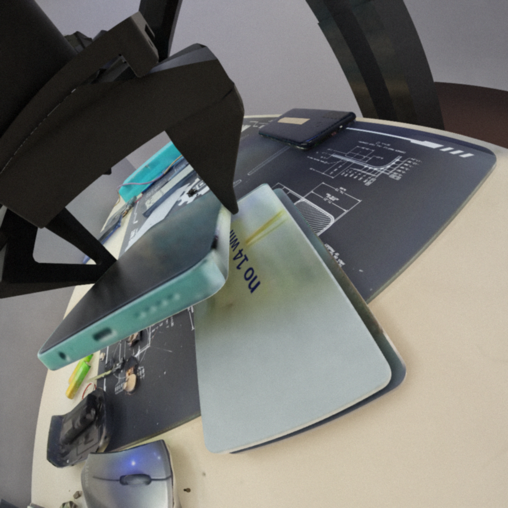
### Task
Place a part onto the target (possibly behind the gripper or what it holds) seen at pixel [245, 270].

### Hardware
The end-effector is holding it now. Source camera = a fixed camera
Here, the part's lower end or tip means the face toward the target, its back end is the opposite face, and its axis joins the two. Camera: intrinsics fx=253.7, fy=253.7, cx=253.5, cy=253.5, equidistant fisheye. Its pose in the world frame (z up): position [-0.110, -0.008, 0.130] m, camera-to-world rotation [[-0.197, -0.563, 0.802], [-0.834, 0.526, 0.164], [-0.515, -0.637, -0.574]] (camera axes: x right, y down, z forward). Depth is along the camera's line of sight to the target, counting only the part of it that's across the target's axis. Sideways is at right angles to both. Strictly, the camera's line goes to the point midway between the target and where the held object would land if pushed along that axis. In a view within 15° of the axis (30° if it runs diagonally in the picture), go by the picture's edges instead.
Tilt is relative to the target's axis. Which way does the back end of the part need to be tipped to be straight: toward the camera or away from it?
The back end needs to be tipped toward the camera.
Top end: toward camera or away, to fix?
toward
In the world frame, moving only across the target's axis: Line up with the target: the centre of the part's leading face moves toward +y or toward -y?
-y
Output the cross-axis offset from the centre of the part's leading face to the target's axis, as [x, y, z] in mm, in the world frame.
[-18.7, -28.9, 0.0]
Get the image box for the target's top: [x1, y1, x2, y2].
[191, 181, 397, 455]
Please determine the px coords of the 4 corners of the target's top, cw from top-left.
(191, 231), (266, 181), (397, 377), (203, 455)
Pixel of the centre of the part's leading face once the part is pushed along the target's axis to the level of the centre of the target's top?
(201, 275)
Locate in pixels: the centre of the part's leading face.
(170, 246)
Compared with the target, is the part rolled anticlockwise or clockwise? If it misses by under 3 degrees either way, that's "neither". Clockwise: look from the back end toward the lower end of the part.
neither
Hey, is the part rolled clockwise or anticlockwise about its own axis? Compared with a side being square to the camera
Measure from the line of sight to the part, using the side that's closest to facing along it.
clockwise
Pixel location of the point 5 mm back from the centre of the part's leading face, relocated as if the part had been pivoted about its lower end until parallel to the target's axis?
(164, 240)
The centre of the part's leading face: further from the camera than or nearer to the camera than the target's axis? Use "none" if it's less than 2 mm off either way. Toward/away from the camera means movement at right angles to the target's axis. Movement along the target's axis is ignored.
further
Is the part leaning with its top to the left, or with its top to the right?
Top to the right
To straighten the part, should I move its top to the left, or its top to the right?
Top to the left
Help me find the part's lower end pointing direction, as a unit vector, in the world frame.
[-0.25, 0.11, -0.96]
